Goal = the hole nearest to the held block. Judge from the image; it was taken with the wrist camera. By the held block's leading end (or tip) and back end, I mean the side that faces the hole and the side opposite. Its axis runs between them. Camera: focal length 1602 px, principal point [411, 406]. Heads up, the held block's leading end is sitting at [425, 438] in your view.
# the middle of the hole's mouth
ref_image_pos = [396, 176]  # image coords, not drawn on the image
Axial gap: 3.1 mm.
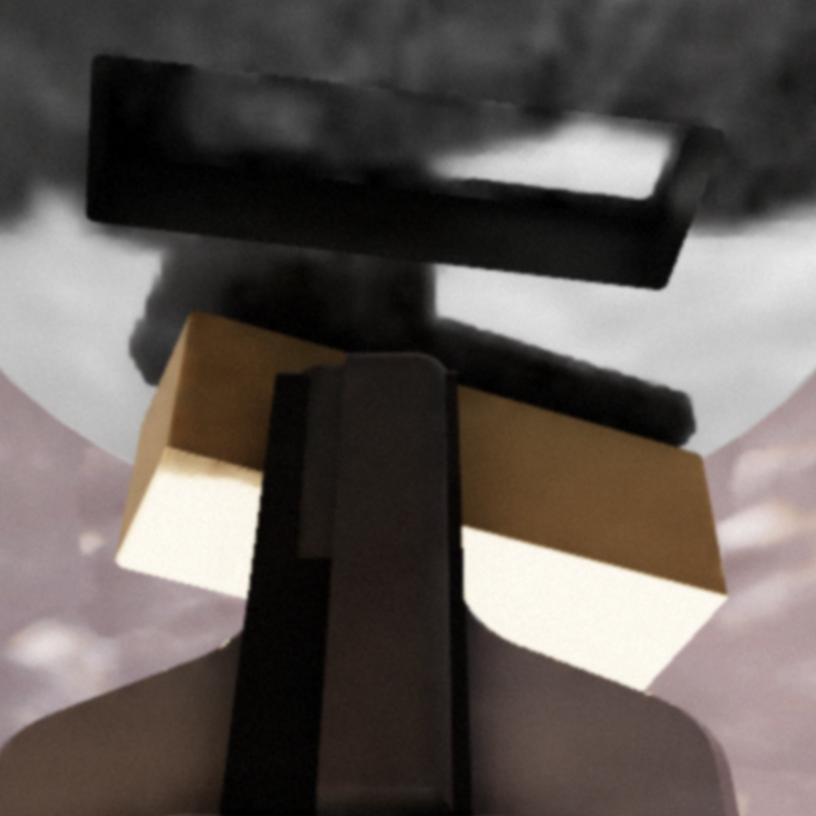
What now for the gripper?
Twist the held block 14° counterclockwise, as seen from its back end. Move the held block 3.0 mm left and 22.0 mm toward the camera. Then guide it straight in.
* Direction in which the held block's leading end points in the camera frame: [0.01, -0.67, 0.74]
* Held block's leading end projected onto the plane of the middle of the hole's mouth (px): [426, 411]
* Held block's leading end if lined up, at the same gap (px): [394, 202]
